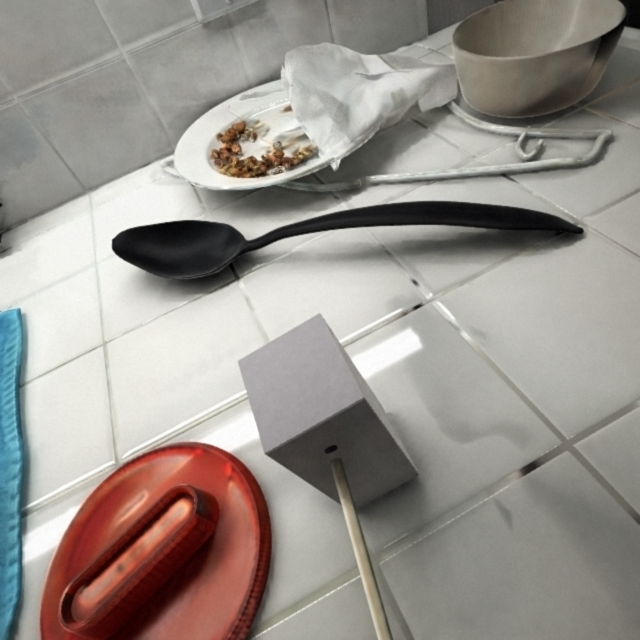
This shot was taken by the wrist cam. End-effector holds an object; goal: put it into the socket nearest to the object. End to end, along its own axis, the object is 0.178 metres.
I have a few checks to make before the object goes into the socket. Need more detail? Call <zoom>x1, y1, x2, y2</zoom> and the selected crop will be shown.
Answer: <zoom>280, 420, 410, 550</zoom>
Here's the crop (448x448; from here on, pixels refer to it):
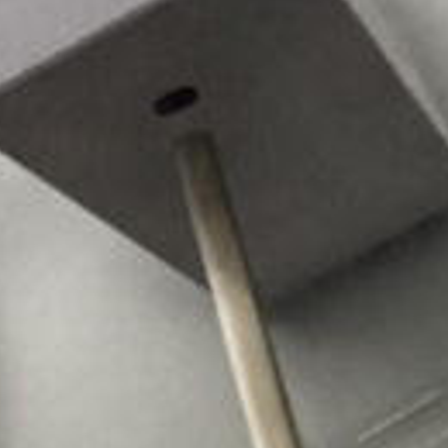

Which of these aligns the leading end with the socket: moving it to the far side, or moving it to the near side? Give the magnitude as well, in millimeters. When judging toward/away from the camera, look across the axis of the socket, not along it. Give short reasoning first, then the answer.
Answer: Leading end at [192, 141], socket at [175, 101]
Gap along the axis ≈ 3.5 mm
Pushed straight in, it lands at [180, 111]
Its miss has a component of 11.4 px to the far side
Scale that way ≈ 4.24 px/mm
Offset = 11.4 / 4.24 = 2.7 mm
So: 2.7 mm to the near side

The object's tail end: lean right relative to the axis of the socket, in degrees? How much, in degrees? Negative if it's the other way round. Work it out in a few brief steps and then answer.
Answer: Leading end at [192, 141]
20 mm back along its center line: [247, 335]
If it were straight, that would be at [269, 327]
The difference has a component of 24.1 px left
At about 10.56 px/mm, that's 24.1 / 10.56 = 2.3 mm
Its tail end leans asin(2.3 / 20) = 7° that way, so its leading end points right
So: -7

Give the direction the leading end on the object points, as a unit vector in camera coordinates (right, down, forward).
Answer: [-0.23, -0.70, 0.68]

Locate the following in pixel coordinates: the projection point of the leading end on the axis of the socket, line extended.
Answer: [188, 131]
